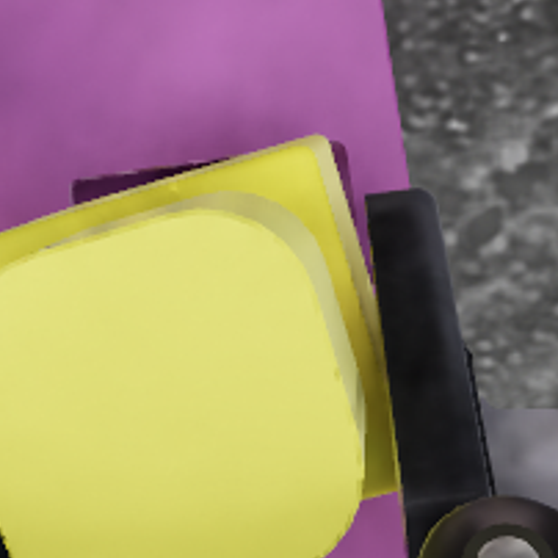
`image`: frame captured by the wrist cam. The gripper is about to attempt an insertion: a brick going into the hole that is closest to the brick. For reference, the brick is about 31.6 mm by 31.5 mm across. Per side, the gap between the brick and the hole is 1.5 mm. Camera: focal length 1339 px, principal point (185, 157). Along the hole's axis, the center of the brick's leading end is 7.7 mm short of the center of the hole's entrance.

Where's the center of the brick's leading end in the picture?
(233, 299)
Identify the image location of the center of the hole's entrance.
(227, 299)
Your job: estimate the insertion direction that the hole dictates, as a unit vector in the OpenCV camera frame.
[-0.06, 0.03, 1.00]
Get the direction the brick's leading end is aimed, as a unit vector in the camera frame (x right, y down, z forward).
[0.14, -0.04, 0.99]
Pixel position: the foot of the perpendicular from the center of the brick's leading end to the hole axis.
(233, 304)
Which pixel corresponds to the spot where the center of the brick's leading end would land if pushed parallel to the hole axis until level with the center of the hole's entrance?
(227, 294)
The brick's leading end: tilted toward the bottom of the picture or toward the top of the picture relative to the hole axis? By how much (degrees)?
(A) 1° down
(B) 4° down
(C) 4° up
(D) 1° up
C
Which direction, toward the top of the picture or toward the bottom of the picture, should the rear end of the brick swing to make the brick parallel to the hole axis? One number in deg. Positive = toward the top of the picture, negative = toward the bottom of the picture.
4
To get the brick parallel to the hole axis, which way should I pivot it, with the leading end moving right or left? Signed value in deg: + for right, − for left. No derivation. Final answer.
-12
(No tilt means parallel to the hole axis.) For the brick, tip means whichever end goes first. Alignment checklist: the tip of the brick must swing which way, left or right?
left
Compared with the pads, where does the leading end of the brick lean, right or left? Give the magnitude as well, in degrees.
1° right
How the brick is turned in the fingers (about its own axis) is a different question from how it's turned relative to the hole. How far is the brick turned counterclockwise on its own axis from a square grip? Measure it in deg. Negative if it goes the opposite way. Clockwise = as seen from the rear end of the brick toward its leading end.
9
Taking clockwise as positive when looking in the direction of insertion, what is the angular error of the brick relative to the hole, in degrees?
-8°
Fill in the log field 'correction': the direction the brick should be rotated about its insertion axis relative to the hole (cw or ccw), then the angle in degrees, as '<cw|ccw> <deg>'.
cw 8
